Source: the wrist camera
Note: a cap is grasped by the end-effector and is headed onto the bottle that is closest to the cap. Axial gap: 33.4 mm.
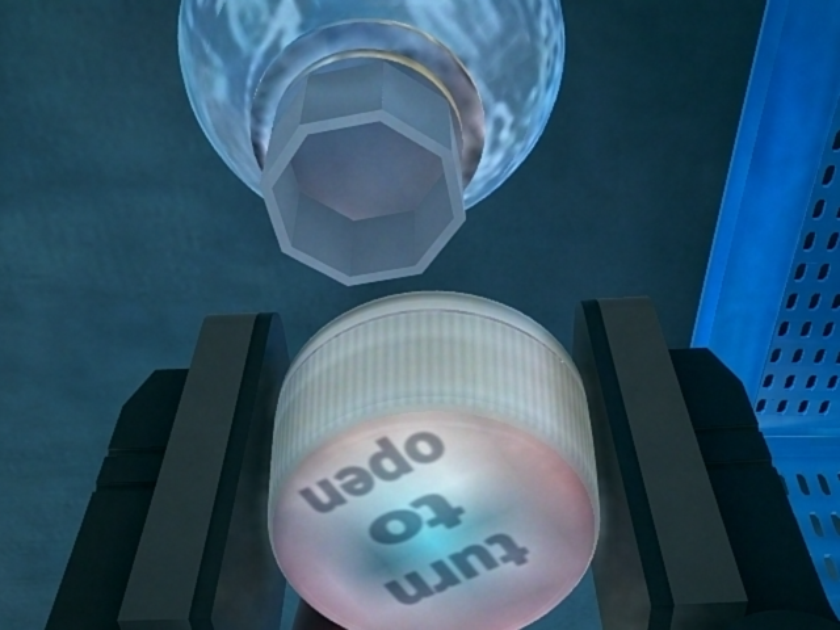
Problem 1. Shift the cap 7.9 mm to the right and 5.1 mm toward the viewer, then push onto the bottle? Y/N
No. That move goes the wrong way. Swing the cap's tail end 6 deg away from the viewer, pivoting on its leading end. Move the cap 7.9 mm to the left and 5.1 mm toward the viewer. Then guide it straight on.
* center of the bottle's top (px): (363, 202)
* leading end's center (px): (432, 421)
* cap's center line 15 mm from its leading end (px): (433, 527)
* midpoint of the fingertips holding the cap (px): (432, 416)
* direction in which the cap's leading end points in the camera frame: [0.01, -0.53, 0.85]
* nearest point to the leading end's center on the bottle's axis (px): (353, 383)
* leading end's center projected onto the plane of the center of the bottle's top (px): (426, 238)
